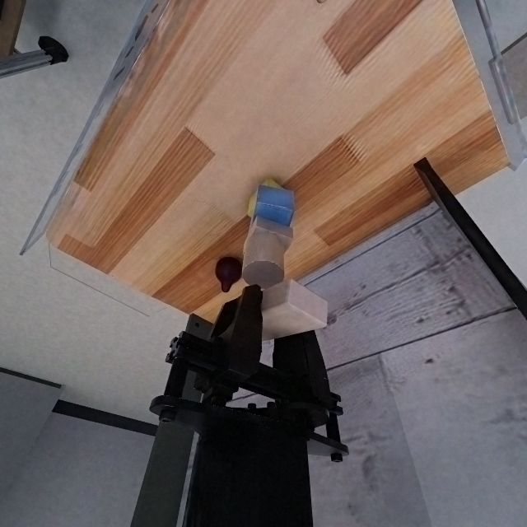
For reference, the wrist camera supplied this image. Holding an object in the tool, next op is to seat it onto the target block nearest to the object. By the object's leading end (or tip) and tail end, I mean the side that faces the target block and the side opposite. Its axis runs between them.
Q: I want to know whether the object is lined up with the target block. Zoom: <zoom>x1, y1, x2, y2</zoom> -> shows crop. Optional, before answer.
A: <zoom>190, 210, 350, 370</zoom>
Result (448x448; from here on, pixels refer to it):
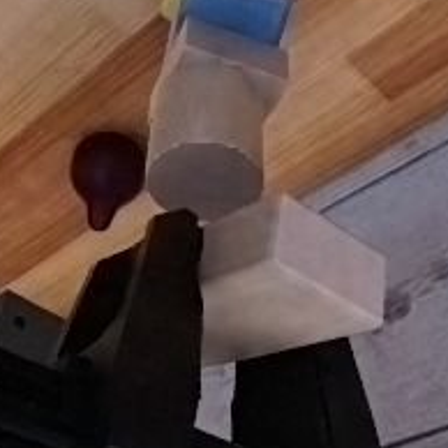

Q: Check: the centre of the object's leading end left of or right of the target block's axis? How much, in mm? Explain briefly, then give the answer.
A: Leading end at (230, 261), target block at (204, 184)
Gap along the axis ≈ 27.5 mm
Pushed straight on, it lands at (231, 168)
Its miss has a component of 26.9 px right
Scale that way ≈ 4.15 px/mm
Offset = 26.9 / 4.15 = 6.5 mm
Answer: 6.5 mm right

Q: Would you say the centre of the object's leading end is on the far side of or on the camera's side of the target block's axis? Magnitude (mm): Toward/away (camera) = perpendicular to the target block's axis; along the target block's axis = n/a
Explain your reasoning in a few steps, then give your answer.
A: Leading end at (230, 261), target block at (204, 184)
Gap along the axis ≈ 27.5 mm
Pushed straight on, it lands at (231, 168)
Its miss has a component of 16.6 px towards the camera
Scale that way ≈ 2.86 px/mm
Offset = 16.6 / 2.86 = 5.8 mm
Answer: 5.8 mm to the camera's side

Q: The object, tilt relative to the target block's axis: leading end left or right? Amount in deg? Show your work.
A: Leading end at (230, 261)
10 mm back along its center line: (222, 305)
If it were straight, that would be at (229, 301)
The difference has a component of 6.8 px left
At about 4.92 px/mm, that's 6.8 / 4.92 = 1.4 mm
Its tail end leans asin(1.4 / 10) = 8° that way, so its leading end points right
Answer: 8° right

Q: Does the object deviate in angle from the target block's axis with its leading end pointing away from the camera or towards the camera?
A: Towards

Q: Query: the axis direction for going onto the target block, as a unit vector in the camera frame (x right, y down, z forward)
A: [0.04, -0.70, 0.71]

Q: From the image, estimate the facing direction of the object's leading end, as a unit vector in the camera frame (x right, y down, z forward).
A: [0.18, -0.81, 0.56]
